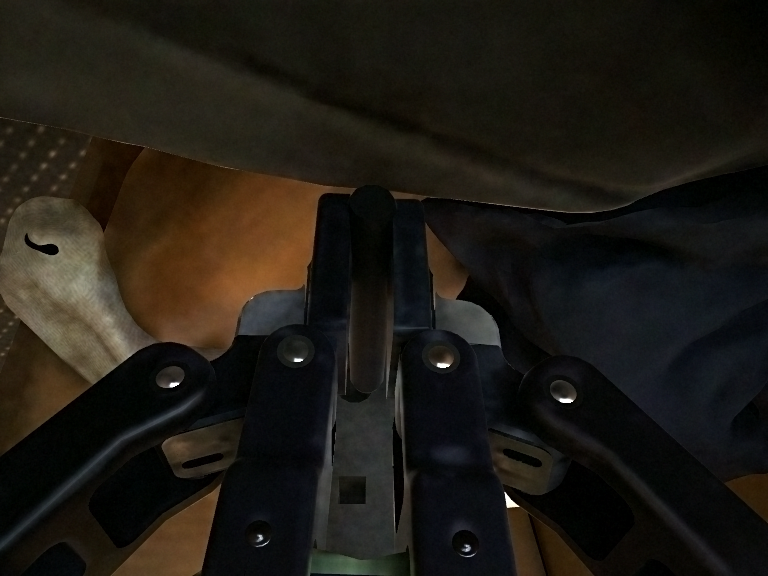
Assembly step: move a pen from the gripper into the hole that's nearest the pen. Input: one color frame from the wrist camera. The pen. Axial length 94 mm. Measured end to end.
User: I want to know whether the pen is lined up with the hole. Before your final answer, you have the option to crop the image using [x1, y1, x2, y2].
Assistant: [310, 290, 460, 440]
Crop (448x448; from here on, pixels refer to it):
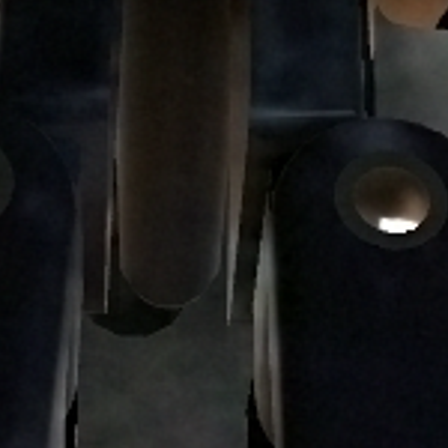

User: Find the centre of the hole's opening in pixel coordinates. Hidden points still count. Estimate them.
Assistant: (133, 288)

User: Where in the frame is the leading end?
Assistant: (169, 271)

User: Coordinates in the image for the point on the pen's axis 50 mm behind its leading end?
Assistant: (176, 55)

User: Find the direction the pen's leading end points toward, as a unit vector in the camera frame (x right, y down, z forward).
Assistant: [-0.04, 0.51, 0.86]

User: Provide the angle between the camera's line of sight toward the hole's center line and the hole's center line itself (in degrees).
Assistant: 29°

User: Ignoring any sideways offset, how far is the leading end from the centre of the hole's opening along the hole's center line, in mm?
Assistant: 8.9 mm

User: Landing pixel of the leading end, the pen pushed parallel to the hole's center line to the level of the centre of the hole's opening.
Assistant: (167, 309)

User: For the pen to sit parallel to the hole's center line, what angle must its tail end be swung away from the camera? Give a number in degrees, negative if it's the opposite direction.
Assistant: 7

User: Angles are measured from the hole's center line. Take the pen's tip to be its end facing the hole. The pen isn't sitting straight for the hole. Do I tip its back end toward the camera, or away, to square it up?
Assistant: Away

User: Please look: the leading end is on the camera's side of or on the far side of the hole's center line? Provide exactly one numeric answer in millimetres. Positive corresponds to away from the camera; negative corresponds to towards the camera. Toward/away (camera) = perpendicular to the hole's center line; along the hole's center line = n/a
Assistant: -2.6
